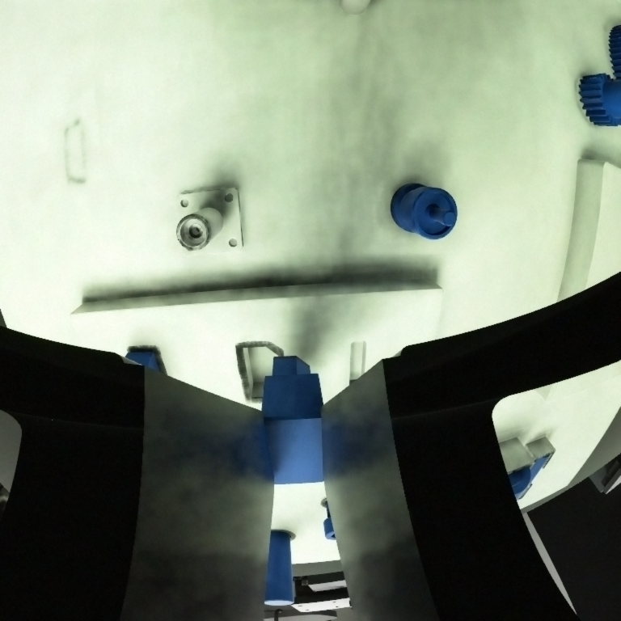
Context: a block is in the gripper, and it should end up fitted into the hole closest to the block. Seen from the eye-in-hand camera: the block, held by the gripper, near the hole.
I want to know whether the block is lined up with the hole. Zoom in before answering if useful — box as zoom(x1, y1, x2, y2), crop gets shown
zoom(190, 300, 420, 530)
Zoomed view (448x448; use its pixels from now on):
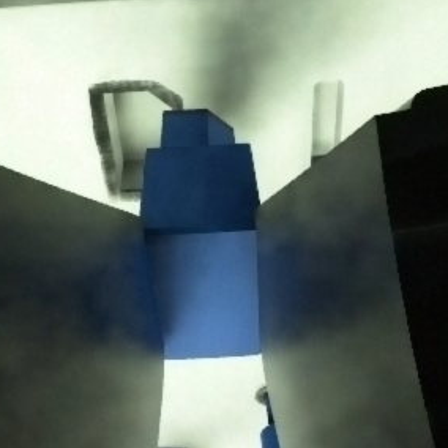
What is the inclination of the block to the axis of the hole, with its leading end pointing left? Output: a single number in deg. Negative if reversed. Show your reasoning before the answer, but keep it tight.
Leading end at (201, 166)
20 mm back along its center line: (205, 269)
If it were straight, that would be at (208, 276)
The difference has a component of 3.9 px left
At about 9.09 px/mm, that's 3.9 / 9.09 = 0.4 mm
Its rear end leans asin(0.4 / 20) = 1° that way, so its leading end points right
So: -1
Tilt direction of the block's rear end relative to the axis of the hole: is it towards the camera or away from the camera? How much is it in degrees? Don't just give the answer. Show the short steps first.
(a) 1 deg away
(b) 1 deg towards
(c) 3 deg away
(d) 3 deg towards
Leading end at (201, 166)
20 mm back along its center line: (205, 269)
If it were straight, that would be at (208, 276)
The difference has a component of 6.9 px towards the camera
At about 5.86 px/mm, that's 6.9 / 5.86 = 1.2 mm
Its rear end leans asin(1.2 / 20) = 3° that way, so its leading end points away from the camera
So: d
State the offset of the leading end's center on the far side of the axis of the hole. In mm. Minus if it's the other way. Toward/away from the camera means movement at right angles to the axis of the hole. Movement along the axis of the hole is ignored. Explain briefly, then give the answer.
Leading end at (201, 166), hole at (143, 144)
Gap along the axis ≈ 10.6 mm
Pushed straight in, it lands at (199, 123)
Its miss has a component of 22.2 px towards the camera
Scale that way ≈ 5.3 px/mm
Offset = 22.2 / 5.3 = 4.2 mm
So: -4.2
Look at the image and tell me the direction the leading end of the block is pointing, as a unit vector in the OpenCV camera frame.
[-0.07, -0.36, 0.93]
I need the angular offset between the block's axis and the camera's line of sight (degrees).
35 deg
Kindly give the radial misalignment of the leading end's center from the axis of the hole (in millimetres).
9.5 mm
